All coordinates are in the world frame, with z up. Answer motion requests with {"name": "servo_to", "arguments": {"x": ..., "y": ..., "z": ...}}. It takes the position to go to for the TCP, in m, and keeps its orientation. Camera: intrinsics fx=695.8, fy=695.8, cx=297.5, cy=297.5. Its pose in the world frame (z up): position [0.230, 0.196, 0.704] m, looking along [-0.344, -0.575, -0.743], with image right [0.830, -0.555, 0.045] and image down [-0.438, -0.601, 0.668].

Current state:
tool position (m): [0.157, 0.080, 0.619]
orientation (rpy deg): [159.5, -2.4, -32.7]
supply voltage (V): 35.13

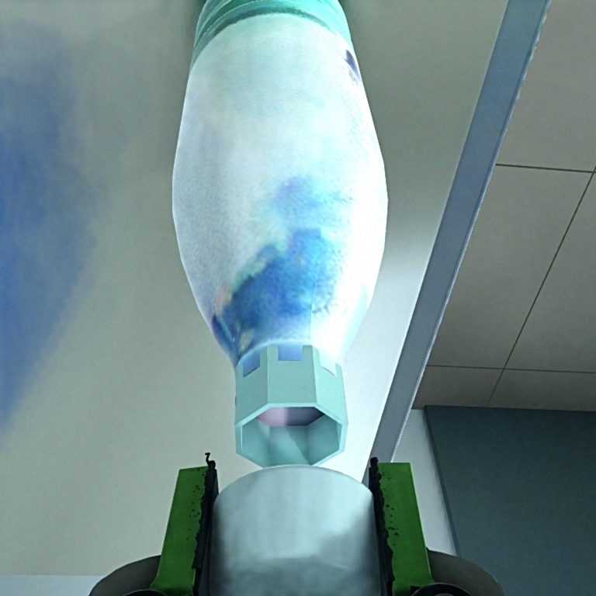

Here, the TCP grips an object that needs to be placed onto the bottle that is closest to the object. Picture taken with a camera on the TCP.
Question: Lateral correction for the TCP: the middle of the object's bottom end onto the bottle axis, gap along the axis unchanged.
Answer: {"name": "servo_to", "arguments": {"x": 0.152, "y": 0.073, "z": 0.619}}
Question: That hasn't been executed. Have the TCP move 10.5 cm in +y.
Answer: {"name": "servo_to", "arguments": {"x": 0.157, "y": 0.185, "z": 0.619}}
